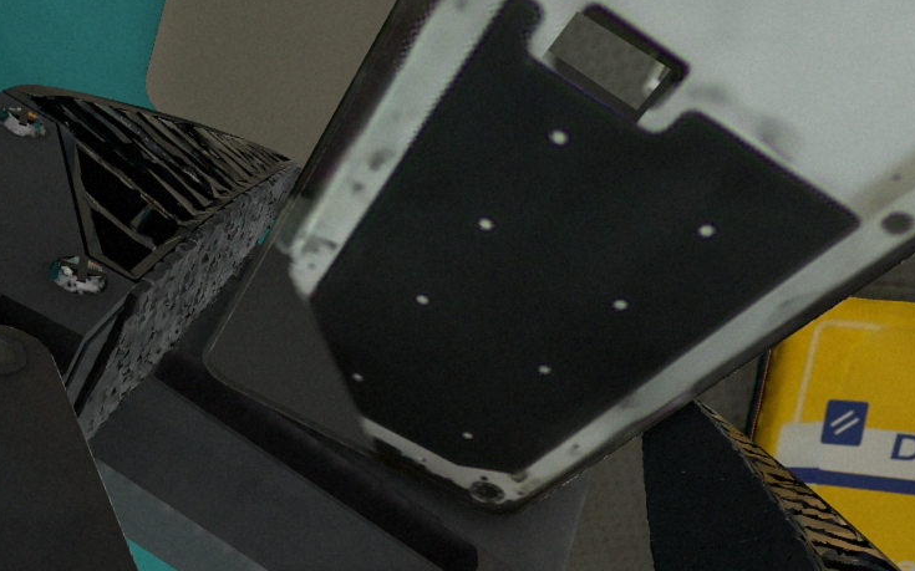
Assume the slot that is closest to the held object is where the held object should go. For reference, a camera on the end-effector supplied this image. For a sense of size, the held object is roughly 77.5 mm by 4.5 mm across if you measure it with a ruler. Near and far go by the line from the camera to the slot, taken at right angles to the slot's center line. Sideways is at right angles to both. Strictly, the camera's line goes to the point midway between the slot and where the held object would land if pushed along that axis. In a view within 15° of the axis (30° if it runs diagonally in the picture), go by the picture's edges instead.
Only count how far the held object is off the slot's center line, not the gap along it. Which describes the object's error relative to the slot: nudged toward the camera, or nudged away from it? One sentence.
It's nudged away from the camera.

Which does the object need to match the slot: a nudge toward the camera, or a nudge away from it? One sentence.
It needs a nudge toward the camera.

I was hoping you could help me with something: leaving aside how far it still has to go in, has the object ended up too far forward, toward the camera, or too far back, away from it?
back

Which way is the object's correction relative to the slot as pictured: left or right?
Left

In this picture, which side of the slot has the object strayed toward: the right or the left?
It has strayed toward the right.

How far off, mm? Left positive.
-1.9 mm

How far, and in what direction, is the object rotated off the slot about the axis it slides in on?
9 degrees counterclockwise

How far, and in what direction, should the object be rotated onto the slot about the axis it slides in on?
9 degrees clockwise

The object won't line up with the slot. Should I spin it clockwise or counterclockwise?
Spin it 9° clockwise.
